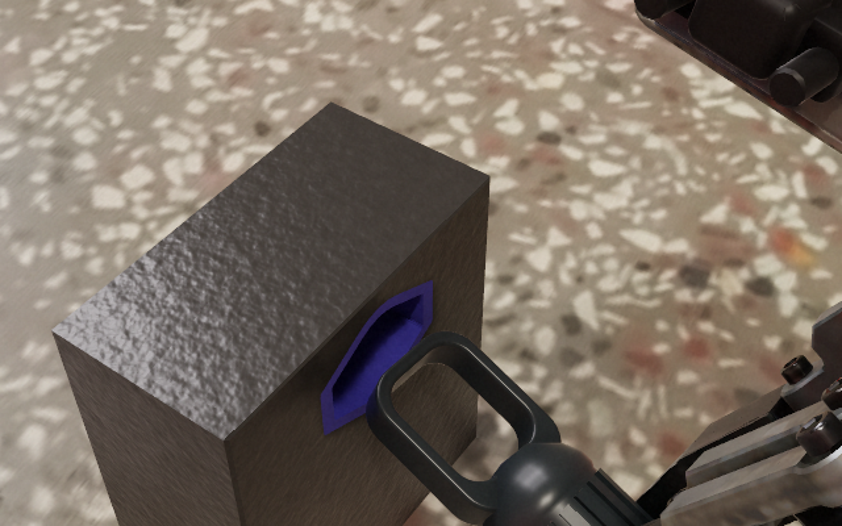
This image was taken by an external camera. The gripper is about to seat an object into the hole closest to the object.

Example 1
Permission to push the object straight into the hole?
Not yet. Swing the object's back end 15° toward the top of the picture and 14° to the near side, pivoting on its leading end. Then slide it straight in.
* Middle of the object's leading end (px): x=399, y=363
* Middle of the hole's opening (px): x=379, y=355
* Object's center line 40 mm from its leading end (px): x=535, y=498
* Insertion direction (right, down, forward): [-0.81, -0.42, 0.40]
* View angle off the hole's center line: 67°
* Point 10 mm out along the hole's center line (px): x=417, y=377
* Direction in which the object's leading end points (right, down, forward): [-0.71, -0.68, 0.19]
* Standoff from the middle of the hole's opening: 0.0048 m
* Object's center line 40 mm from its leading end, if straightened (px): x=561, y=454
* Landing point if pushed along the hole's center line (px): x=381, y=353
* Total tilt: 20°
